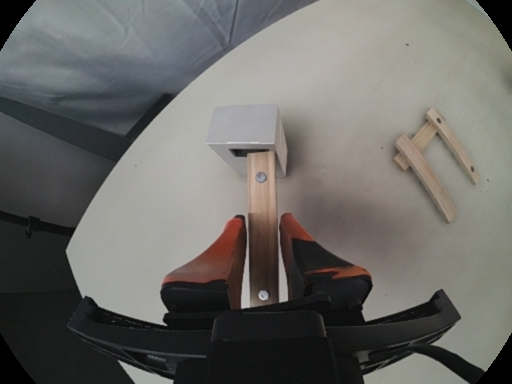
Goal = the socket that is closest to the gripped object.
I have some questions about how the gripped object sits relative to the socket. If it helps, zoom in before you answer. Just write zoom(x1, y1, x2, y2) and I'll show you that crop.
zoom(210, 100, 360, 250)
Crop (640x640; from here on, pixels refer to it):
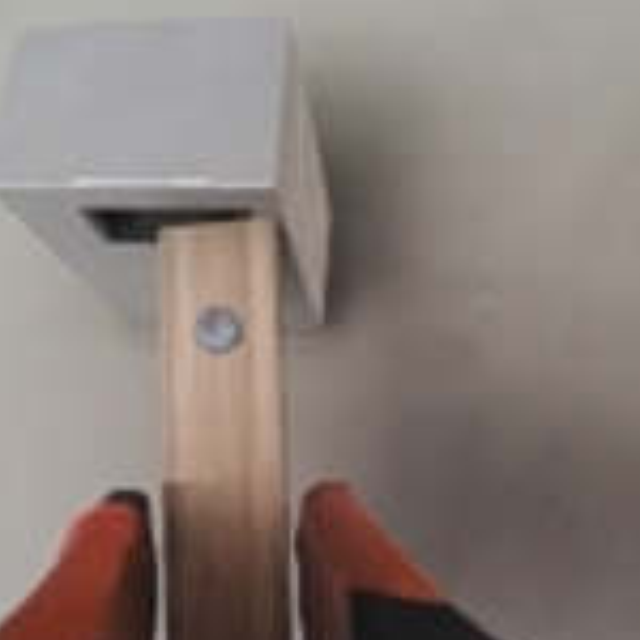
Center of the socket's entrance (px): (173, 227)
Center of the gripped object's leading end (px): (219, 230)
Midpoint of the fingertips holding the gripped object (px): (226, 540)
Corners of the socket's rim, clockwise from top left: (93, 210), (236, 212), (250, 244), (117, 240)
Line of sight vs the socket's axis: 68.6°
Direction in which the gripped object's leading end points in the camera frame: [-0.02, -0.98, 0.21]
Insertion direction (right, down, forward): [0.12, -0.98, 0.19]
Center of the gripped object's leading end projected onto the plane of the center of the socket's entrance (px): (220, 222)
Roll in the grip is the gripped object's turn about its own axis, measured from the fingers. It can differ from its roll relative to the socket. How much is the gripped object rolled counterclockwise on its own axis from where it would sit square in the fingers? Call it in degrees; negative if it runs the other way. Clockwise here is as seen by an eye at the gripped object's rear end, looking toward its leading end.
9.5
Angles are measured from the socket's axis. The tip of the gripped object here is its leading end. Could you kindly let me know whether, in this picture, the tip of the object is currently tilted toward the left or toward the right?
The tip is tilted toward the left.
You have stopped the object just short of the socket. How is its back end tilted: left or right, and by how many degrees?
Right, 7.9°
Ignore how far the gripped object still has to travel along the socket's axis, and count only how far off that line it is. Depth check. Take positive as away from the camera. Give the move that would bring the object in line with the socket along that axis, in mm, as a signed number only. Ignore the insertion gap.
+4.5
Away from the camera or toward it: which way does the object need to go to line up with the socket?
away
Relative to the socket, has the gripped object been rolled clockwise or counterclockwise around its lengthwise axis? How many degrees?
Clockwise, 1.7°
